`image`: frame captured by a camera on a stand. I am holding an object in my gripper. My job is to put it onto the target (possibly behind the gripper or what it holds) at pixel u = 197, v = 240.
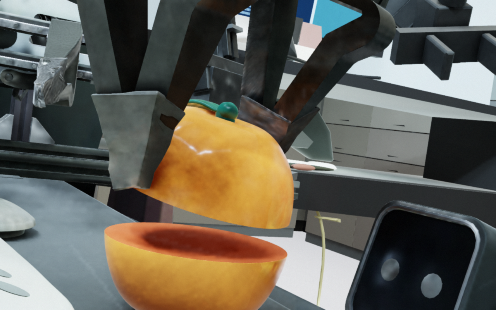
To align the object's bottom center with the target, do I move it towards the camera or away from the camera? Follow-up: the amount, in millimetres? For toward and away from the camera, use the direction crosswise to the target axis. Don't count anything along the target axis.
0 mm

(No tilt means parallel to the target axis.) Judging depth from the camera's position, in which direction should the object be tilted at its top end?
Away from the camera's position

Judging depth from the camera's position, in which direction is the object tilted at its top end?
Toward the camera's position

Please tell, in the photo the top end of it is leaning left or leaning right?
right

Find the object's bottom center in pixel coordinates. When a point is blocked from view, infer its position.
(202, 196)

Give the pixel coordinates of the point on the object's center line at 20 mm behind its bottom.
(220, 139)

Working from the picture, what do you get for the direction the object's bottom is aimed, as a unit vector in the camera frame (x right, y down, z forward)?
[-0.31, 0.94, 0.12]

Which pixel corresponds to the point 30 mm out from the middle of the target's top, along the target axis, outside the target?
(209, 150)

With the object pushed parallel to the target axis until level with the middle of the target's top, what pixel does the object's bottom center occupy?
(196, 240)

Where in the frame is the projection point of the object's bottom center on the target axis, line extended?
(203, 197)
